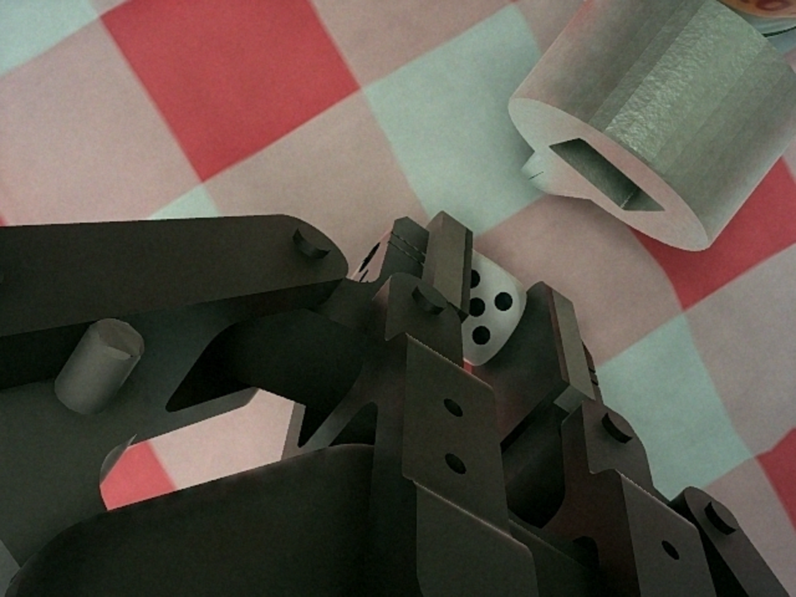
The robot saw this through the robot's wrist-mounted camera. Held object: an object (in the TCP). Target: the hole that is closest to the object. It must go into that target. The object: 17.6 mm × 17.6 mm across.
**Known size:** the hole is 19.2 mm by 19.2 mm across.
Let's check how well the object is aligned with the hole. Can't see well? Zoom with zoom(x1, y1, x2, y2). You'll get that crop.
zoom(440, 60, 760, 380)
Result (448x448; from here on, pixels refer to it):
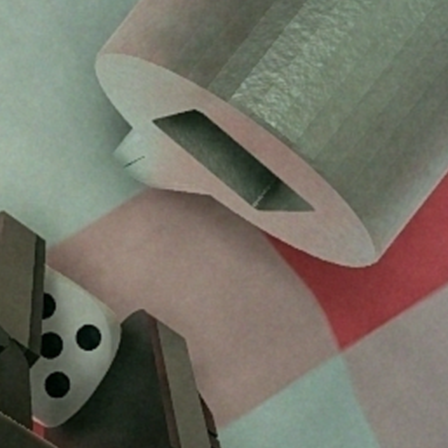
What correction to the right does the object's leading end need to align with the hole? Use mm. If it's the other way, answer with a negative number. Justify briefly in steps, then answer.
Leading end at (68, 288), hole at (229, 163)
Gap along the axis ≈ 23.6 mm
Pushed straight in, it lands at (174, 152)
Its miss has a component of 49.8 px to the left
Scale that way ≈ 7.67 px/mm
Offset = 49.8 / 7.67 = 6.5 mm
So: 6.5
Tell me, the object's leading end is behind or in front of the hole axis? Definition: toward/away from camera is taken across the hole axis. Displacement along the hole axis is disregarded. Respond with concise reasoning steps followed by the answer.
Leading end at (68, 288), hole at (229, 163)
Gap along the axis ≈ 23.6 mm
Pushed straight in, it lands at (174, 152)
Its miss has a component of 24.3 px away from the viewer
Scale that way ≈ 1.83 px/mm
Offset = 24.3 / 1.83 = 13.3 mm
So: Behind
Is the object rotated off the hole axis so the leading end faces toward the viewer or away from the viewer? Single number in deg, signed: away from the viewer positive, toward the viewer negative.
3
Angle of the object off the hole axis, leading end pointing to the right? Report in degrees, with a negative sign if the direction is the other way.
-5
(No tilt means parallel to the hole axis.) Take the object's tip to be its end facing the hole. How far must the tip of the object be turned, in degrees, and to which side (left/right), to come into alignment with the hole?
5 degrees, right
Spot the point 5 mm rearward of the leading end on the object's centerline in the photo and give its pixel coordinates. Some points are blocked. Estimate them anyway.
(48, 318)
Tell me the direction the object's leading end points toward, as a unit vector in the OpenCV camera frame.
[0.55, -0.83, 0.06]
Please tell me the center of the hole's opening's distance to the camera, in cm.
15.8 cm
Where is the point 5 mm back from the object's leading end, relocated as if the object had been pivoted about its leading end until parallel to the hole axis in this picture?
(45, 317)
